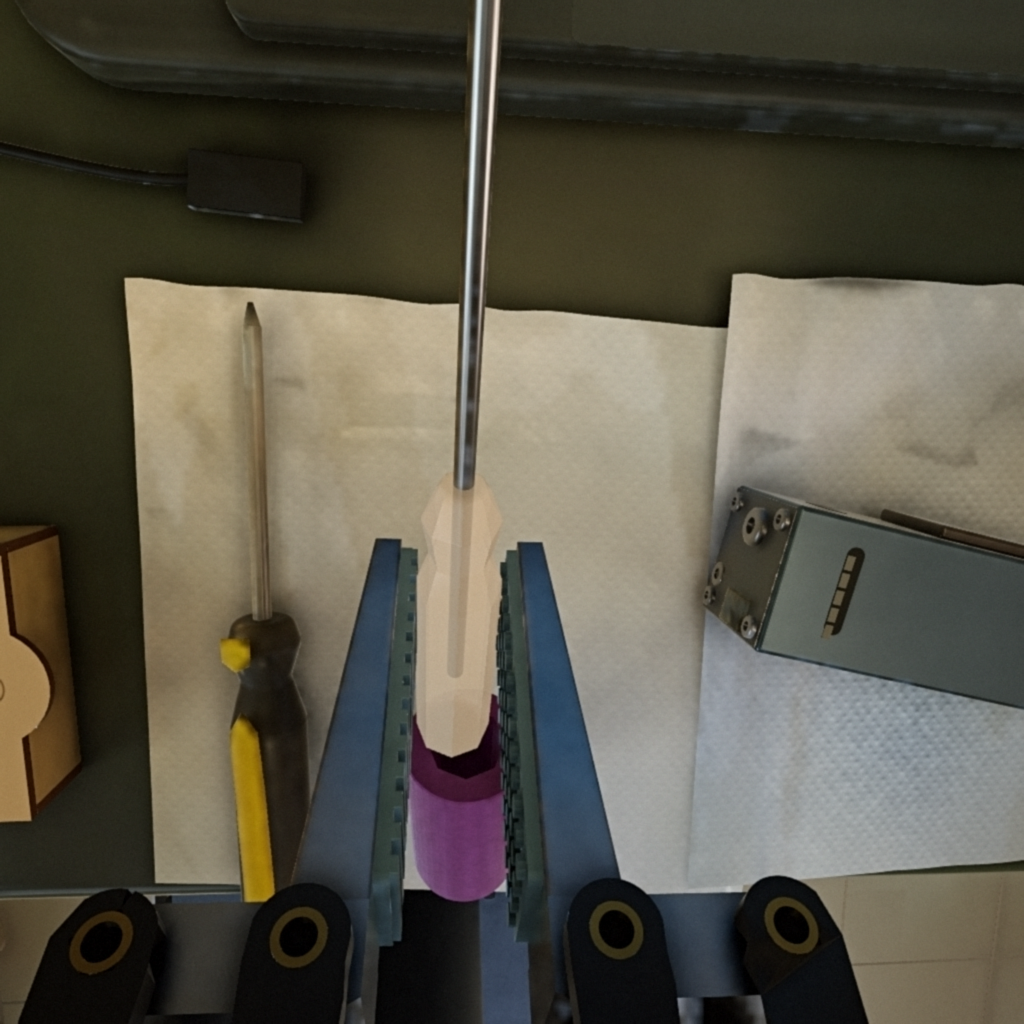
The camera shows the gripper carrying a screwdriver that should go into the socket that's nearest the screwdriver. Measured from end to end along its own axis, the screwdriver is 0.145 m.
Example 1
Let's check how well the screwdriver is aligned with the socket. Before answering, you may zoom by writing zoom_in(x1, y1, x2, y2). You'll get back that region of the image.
zoom_in(300, 590, 570, 860)
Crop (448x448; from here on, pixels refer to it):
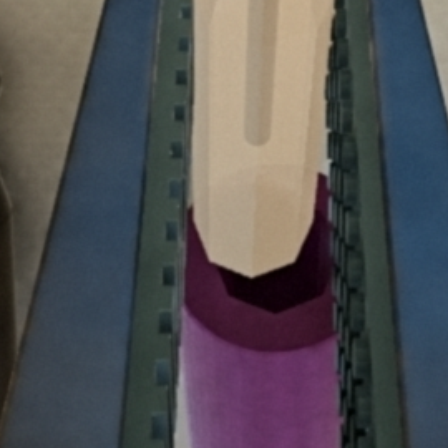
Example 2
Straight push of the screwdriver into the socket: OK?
Not yet. Shift the screwdriver 3.2 mm to the right. Then push it straight in.
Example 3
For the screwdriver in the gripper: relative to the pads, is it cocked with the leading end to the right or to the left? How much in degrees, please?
0.0°
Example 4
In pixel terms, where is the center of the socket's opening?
[276, 252]
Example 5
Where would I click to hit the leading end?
[252, 228]
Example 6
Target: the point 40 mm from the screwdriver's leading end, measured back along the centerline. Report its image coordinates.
[261, 46]
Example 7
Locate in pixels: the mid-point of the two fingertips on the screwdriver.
[262, 12]
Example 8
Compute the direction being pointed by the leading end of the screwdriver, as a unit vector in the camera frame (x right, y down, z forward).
[-0.08, 0.72, 0.69]
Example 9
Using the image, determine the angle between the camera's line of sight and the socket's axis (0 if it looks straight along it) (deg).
28.9°
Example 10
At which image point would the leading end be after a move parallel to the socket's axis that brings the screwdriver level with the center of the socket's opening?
[253, 255]
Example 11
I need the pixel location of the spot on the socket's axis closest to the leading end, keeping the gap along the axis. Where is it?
[276, 225]
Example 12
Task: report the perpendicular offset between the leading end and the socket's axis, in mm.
3.3 mm
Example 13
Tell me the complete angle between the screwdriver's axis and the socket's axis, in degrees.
1.7°
